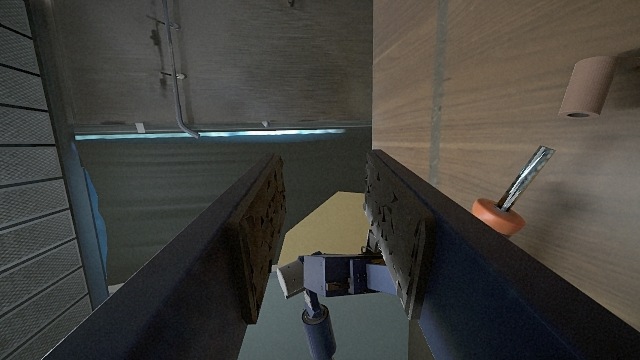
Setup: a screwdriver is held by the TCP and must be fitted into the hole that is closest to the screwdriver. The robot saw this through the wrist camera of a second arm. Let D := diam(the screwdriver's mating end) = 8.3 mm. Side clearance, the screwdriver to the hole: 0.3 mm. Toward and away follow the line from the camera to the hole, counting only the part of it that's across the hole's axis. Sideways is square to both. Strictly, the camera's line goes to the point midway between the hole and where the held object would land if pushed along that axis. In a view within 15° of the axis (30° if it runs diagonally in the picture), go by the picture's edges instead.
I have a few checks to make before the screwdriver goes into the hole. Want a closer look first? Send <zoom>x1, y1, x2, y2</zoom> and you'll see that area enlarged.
<zoom>500, 80, 610, 190</zoom>
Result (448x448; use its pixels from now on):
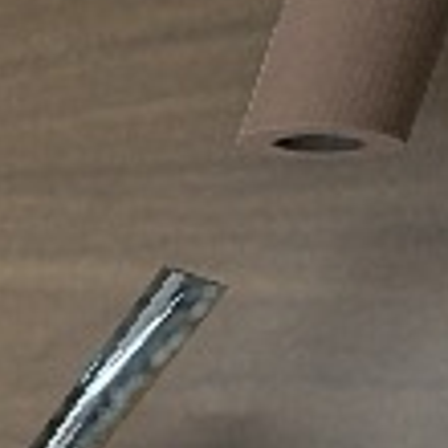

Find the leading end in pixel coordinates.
(195, 276)

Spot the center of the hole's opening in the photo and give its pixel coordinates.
(317, 144)

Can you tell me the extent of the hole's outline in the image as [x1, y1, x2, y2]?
[273, 135, 363, 152]

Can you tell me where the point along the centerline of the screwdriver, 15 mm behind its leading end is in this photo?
(131, 360)

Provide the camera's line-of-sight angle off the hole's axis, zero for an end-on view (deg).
75°

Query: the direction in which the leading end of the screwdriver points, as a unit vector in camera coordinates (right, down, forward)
[0.26, -0.86, -0.44]

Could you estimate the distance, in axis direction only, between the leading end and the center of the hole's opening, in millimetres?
21.4 mm

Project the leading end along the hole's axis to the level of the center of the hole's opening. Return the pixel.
(242, 139)

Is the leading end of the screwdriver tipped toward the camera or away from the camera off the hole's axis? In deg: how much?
toward, 12°

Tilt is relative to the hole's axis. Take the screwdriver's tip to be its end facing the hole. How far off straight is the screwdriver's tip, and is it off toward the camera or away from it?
12°, toward the camera

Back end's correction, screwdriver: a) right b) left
a

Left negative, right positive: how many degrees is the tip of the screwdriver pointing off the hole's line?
16°
